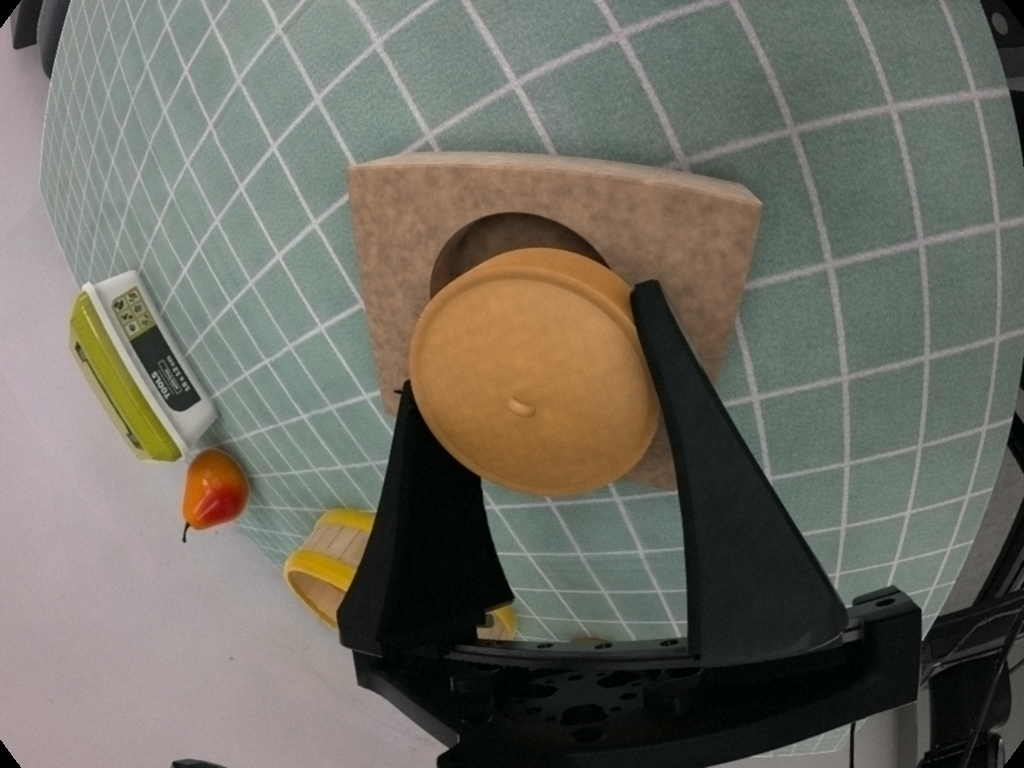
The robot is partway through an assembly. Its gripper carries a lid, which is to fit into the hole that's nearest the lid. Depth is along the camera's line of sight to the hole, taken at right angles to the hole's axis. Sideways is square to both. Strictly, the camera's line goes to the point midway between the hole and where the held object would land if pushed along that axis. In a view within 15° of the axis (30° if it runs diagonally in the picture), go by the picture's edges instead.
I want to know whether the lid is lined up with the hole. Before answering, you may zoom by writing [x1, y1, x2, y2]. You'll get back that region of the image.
[240, 100, 800, 660]
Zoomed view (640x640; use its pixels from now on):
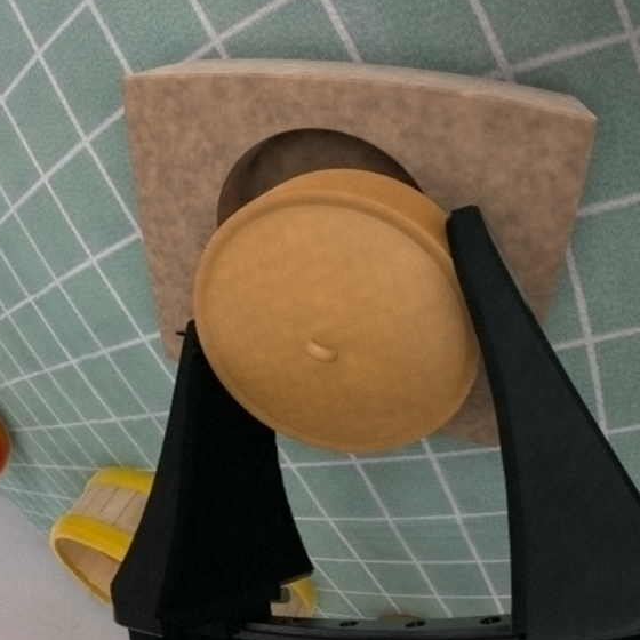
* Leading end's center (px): (348, 301)
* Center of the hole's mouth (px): (320, 245)
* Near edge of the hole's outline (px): (382, 150)
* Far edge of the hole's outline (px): (273, 320)
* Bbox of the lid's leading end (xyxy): [228, 168, 483, 408]
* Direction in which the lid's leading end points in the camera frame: [0.31, -0.47, 0.82]
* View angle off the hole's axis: 33°
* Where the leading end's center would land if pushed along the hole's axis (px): (368, 266)

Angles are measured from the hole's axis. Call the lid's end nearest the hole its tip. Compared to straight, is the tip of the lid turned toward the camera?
No
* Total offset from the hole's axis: 14 mm
